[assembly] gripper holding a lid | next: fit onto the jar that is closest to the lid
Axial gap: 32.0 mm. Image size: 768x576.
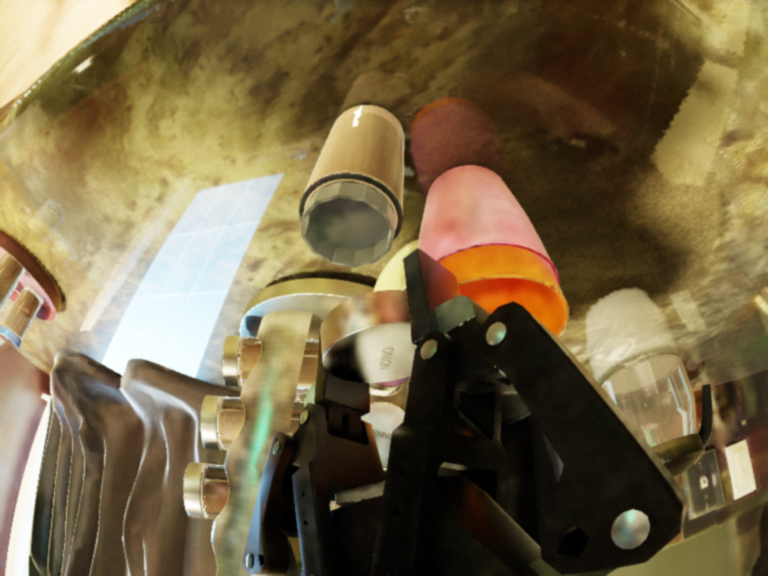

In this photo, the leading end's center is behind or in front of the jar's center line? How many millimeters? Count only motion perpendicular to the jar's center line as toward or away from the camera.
13.7 mm behind
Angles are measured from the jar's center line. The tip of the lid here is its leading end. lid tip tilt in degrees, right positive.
-12
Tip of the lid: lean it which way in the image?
Right
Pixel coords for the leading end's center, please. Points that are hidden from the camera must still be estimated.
(380, 327)
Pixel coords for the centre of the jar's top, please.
(346, 234)
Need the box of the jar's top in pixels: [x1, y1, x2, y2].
[300, 195, 394, 267]
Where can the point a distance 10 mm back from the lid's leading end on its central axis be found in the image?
(384, 351)
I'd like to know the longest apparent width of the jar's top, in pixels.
95
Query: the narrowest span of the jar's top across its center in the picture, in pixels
70
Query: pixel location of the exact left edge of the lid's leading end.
(320, 330)
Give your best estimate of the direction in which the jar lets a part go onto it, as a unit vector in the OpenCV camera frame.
[0.06, -0.76, 0.64]
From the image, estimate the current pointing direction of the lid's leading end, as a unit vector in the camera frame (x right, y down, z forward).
[-0.16, -0.77, 0.62]
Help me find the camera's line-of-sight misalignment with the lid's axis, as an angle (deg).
58
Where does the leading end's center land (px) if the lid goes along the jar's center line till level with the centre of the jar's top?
(385, 263)
